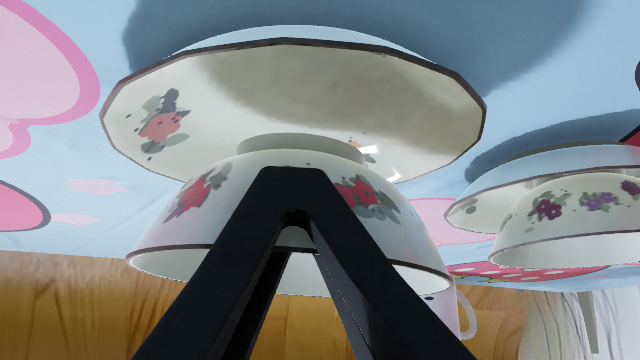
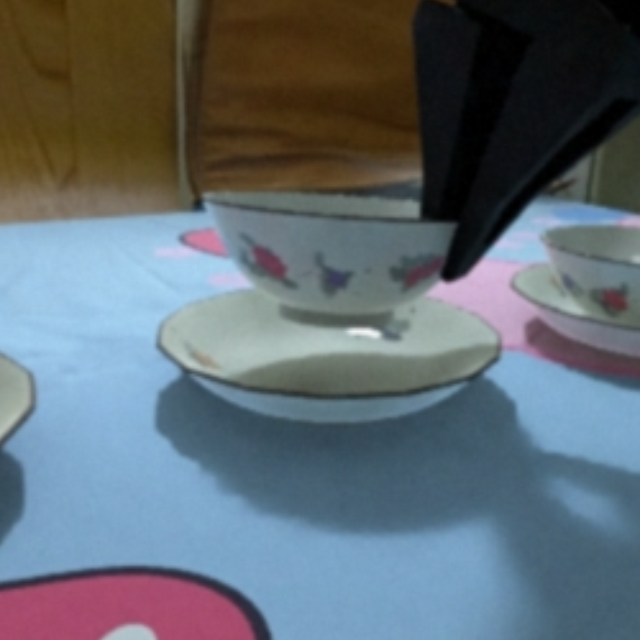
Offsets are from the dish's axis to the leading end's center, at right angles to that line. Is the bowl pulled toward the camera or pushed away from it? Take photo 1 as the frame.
pulled
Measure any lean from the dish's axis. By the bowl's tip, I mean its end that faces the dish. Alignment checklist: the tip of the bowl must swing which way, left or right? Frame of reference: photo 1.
left
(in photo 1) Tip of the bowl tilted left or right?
Right
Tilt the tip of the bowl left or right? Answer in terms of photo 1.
Left
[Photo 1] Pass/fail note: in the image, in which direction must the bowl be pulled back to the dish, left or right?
Left
